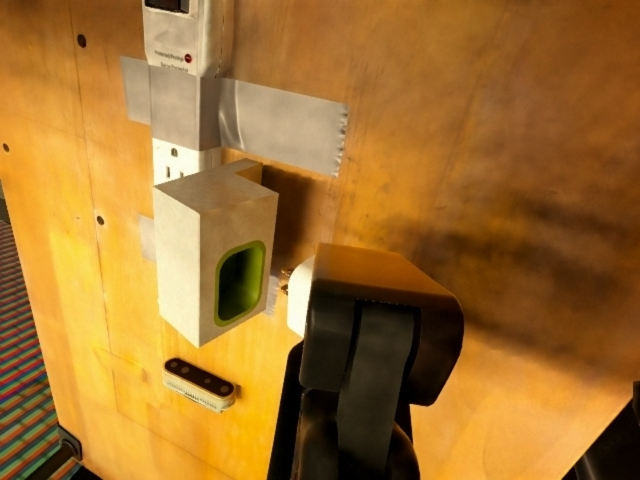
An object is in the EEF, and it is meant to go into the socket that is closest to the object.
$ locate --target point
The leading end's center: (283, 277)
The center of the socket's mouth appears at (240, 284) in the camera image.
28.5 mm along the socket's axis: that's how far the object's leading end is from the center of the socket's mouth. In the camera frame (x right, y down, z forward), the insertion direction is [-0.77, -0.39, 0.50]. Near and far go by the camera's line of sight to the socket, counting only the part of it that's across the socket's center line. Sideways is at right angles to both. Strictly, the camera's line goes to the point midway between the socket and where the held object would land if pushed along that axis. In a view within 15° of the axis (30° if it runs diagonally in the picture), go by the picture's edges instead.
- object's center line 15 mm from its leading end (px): (303, 290)
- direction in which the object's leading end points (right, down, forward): [-0.77, -0.39, 0.50]
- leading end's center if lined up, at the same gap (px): (274, 307)
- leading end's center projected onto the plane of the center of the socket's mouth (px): (247, 255)

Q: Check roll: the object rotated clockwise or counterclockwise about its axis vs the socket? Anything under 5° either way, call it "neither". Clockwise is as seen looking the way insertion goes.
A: counterclockwise

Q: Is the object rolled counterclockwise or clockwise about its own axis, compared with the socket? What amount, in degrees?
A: counterclockwise, 8°

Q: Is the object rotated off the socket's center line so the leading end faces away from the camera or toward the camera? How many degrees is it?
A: 0°

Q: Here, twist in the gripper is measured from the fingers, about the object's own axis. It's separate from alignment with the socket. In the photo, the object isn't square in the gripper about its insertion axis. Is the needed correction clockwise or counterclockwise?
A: Clockwise

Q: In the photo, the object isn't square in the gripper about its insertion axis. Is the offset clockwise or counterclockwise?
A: Counterclockwise

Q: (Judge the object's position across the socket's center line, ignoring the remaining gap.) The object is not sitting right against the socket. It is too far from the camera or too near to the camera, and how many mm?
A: Too near to the camera, by 10 mm.

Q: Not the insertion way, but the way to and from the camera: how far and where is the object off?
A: 10 mm too close to the camera
